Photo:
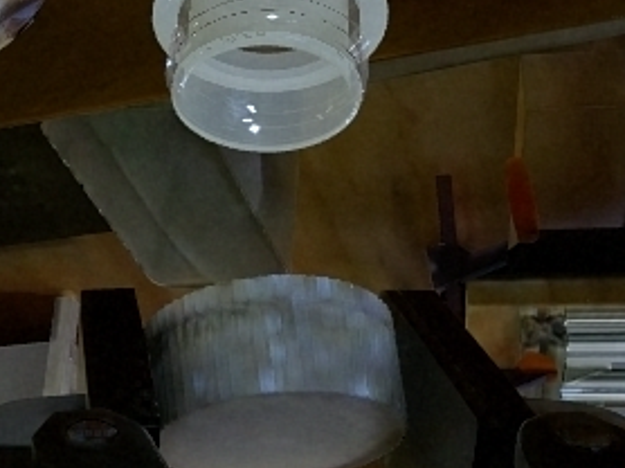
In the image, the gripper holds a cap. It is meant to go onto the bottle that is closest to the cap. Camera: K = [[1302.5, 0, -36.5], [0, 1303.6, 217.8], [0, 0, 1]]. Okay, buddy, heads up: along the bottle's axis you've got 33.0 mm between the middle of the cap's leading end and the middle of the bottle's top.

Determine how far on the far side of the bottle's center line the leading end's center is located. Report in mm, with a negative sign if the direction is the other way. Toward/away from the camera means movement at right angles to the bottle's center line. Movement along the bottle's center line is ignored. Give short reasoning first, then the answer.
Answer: Leading end at (263, 331), bottle at (264, 99)
Gap along the axis ≈ 33.0 mm
Pushed straight on, it lands at (271, 116)
Its miss has a component of 17.4 px to the far side
Scale that way ≈ 4.45 px/mm
Offset = 17.4 / 4.45 = 3.9 mm
Answer: 3.9
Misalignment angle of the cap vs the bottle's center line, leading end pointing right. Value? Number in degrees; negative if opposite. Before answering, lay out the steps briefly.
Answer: Leading end at (263, 331)
10 mm back along its center line: (273, 406)
If it were straight, that would be at (261, 405)
The difference has a component of 12.7 px right
At about 8.57 px/mm, that's 12.7 / 8.57 = 1.5 mm
Its tail end leans asin(1.5 / 10) = 9° that way, so its leading end points left
Answer: -9
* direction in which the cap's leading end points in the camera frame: [0.00, -0.85, 0.52]
